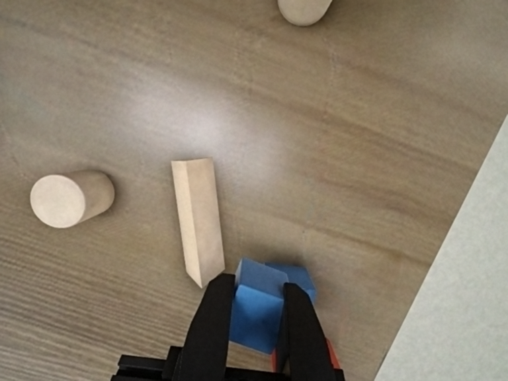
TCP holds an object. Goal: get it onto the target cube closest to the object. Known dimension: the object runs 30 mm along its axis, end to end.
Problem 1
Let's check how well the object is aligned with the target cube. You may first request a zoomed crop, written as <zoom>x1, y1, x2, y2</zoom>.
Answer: <zoom>150, 140, 370, 360</zoom>
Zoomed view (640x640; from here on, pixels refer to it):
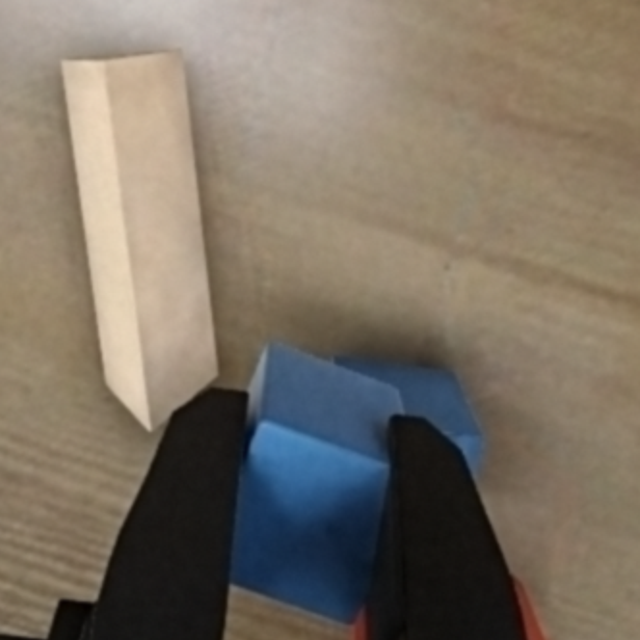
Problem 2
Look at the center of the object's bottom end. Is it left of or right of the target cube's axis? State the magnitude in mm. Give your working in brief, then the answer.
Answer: Leading end at [306, 426], target cube at [400, 496]
Gap along the axis ≈ 0.8 mm
Pushed straight on, it lands at [306, 424]
Its miss has a component of 82.7 px left
Scale that way ≈ 5.07 px/mm
Offset = 82.7 / 5.07 = 16.3 mm
=> Left, 16.3 mm
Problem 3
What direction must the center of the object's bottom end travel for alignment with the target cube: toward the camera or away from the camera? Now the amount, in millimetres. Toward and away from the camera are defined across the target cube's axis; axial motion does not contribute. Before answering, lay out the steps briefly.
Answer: Leading end at [306, 426], target cube at [400, 496]
Gap along the axis ≈ 0.8 mm
Pushed straight on, it lands at [306, 424]
Its miss has a component of 83.4 px toward the camera
Scale that way ≈ 4.64 px/mm
Offset = 83.4 / 4.64 = 18.0 mm
=> Away, 18.0 mm
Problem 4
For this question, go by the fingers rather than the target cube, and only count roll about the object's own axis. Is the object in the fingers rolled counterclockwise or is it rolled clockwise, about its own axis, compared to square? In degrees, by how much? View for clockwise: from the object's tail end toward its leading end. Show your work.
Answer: Across its leading end, its midline runs from [241, 402] to [371, 450]
Square in the fingers, that would run from [237, 418] to [375, 434]
So it's rolled about 14° clockwise
=> Clockwise, 14 deg
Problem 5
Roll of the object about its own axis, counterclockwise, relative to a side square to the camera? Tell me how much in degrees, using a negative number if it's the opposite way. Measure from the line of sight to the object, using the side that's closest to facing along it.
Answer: -23
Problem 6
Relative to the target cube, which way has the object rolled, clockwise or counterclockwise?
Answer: Clockwise
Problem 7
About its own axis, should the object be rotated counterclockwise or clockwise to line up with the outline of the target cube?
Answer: Counterclockwise
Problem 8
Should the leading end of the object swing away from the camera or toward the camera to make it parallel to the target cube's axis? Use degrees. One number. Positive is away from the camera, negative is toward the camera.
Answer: 0
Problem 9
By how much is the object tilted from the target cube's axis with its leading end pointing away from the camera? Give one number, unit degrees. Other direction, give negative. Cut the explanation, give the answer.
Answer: 0
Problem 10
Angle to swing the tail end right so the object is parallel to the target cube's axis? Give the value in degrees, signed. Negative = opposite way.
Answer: 0
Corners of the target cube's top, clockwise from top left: [339, 417], [486, 437], [457, 571], [316, 553]
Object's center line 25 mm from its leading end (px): [308, 507]
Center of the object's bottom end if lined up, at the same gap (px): [400, 498]
